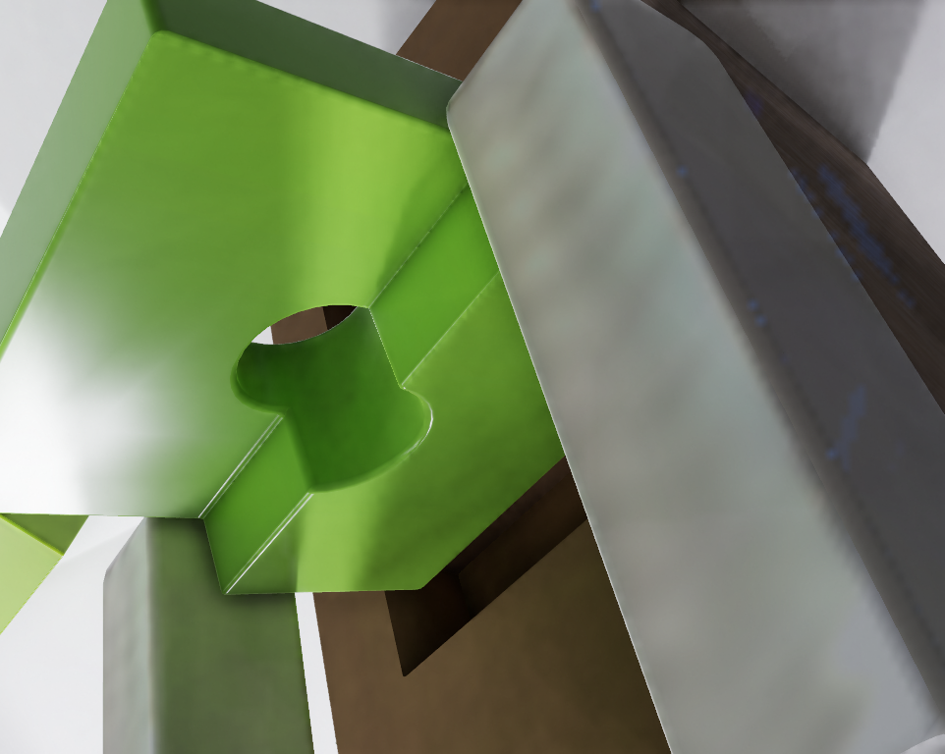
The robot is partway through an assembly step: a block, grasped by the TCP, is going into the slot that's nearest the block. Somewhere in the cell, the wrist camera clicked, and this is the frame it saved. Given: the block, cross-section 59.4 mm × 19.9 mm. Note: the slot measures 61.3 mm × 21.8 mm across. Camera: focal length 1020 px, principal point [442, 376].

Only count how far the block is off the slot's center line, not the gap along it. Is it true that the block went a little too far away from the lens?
No
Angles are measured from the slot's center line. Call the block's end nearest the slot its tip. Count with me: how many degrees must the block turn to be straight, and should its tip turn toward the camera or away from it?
6 degrees, toward the camera.
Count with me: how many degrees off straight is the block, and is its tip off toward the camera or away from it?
6 degrees, away from the camera.
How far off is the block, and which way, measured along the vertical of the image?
10 mm toward the top
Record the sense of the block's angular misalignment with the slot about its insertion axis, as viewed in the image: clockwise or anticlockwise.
clockwise
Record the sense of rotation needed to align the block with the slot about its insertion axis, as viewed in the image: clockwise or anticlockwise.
anticlockwise
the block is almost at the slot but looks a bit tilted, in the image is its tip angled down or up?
its tip is angled up.
